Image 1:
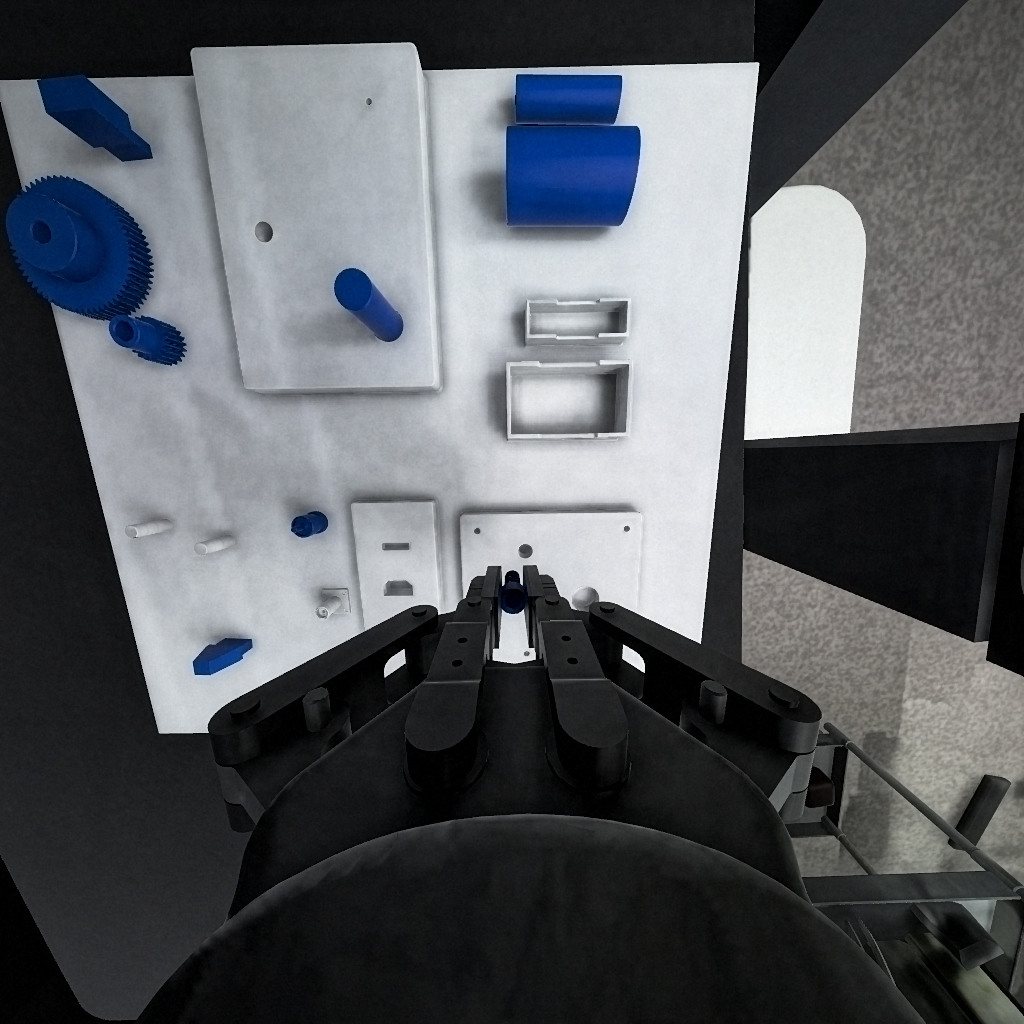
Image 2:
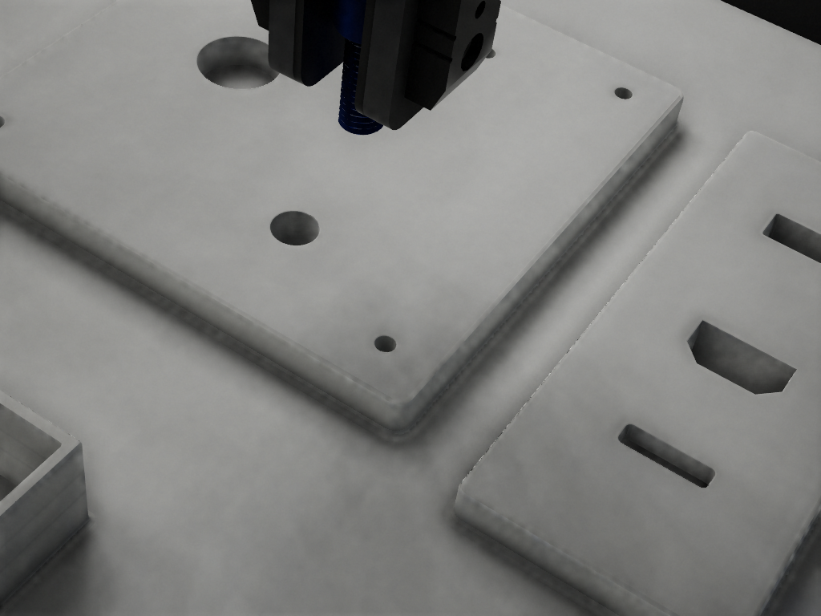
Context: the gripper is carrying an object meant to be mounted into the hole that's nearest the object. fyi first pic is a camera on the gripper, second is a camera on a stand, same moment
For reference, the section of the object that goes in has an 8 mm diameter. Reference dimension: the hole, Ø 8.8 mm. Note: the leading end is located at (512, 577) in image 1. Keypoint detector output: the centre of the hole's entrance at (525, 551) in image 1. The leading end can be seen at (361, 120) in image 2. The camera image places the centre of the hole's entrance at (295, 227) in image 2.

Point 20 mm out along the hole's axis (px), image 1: (526, 562)
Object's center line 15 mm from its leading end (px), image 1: (512, 589)
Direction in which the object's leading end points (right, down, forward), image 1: [-0.01, -0.18, 0.98]
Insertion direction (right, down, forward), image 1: [0.00, -0.18, 0.98]
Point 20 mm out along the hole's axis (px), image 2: (301, 145)
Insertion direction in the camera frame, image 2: [-0.11, 0.68, 0.73]
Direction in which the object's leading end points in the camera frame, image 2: [-0.10, 0.69, 0.72]
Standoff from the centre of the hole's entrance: 26 mm
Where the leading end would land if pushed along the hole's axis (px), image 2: (349, 228)
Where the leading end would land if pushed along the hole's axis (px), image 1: (512, 561)
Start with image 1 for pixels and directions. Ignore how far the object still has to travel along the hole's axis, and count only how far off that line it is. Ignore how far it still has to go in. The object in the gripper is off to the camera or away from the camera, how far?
Away from the camera, 6 mm.
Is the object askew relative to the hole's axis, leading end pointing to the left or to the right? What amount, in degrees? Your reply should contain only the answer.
1° left
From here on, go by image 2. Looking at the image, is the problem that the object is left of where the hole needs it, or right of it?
It's right of it.
